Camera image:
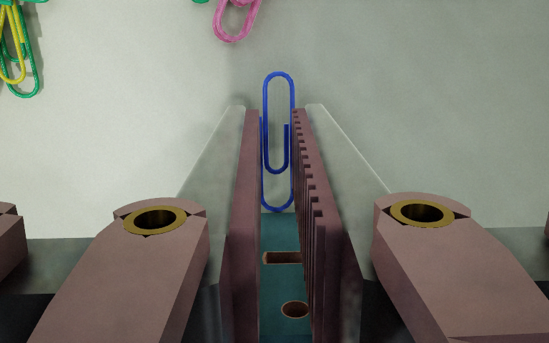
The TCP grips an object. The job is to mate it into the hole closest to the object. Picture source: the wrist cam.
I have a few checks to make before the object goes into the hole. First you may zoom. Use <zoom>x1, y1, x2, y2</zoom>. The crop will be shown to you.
<zoom>160, 70, 380, 290</zoom>
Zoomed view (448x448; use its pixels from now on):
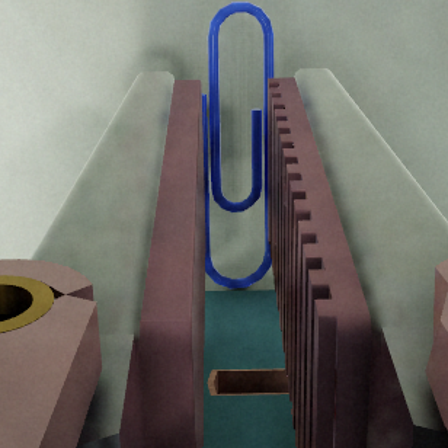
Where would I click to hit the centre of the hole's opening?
(268, 381)
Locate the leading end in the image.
(238, 288)
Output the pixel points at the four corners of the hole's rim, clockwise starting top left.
(213, 371), (322, 369), (326, 392), (212, 394)
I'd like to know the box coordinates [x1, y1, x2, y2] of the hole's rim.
[212, 369, 326, 394]
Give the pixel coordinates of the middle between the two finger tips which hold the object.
(236, 164)
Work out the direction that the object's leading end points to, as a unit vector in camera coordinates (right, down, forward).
[0.02, 0.96, 0.28]
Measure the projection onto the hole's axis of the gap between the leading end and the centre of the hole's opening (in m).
0.0113 m
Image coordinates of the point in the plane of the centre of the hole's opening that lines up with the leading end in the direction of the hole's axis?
(240, 371)
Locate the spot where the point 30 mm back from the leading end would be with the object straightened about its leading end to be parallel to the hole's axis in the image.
(234, 37)
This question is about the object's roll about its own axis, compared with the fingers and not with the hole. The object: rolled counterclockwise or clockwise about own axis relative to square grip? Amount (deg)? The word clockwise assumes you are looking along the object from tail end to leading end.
Counterclockwise, 11°
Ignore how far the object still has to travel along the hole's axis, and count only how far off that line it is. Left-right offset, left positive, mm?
3.4 mm
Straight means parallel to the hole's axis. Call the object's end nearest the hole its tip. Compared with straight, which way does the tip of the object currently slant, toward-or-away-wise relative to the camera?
Toward the camera
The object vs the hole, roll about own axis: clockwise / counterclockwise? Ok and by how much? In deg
Counterclockwise, 12°
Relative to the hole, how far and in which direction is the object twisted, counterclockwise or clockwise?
It's twisted 12° counterclockwise.
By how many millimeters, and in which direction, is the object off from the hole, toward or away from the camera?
2.5 mm away from the camera
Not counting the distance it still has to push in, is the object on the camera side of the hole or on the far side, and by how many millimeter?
On the far side, 2.5 mm.
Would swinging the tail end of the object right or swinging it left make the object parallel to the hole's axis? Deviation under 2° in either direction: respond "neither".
neither
